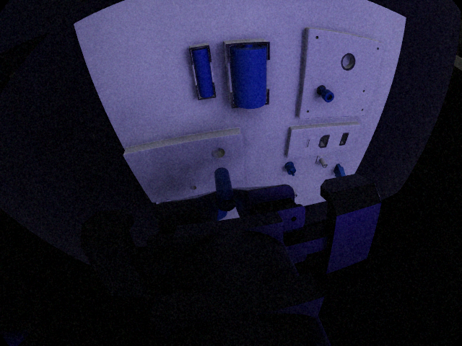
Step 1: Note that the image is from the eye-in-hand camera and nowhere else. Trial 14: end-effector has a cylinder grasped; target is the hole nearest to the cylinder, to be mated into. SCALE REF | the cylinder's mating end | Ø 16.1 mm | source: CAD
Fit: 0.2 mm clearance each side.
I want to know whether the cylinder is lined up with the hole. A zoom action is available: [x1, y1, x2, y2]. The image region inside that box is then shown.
[160, 140, 280, 260]
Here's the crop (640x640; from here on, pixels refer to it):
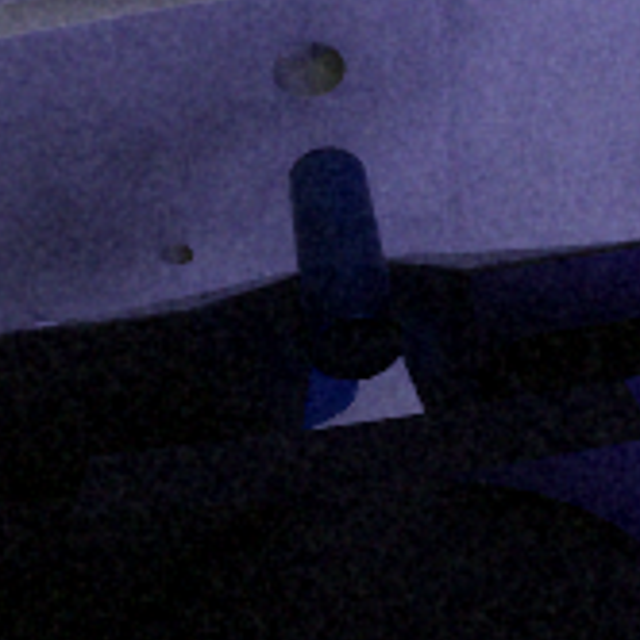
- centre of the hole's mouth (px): (308, 71)
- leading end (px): (327, 178)
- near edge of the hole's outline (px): (304, 43)
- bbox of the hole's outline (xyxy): [272, 43, 345, 98]
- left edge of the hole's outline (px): (272, 76)
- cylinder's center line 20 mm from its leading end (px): (337, 239)
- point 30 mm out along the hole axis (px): (321, 164)
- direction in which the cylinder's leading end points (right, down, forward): [-0.13, -0.58, 0.80]
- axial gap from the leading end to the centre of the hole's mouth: 36.3 mm
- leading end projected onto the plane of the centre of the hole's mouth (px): (311, 63)

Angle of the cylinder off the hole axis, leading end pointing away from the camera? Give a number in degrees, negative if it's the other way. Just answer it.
11

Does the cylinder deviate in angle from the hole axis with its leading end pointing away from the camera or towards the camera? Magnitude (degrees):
11° away

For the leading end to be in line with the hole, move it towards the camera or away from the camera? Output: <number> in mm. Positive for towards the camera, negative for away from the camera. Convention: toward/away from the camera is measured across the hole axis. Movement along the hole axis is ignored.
-2.3

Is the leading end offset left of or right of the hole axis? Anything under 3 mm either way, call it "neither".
neither
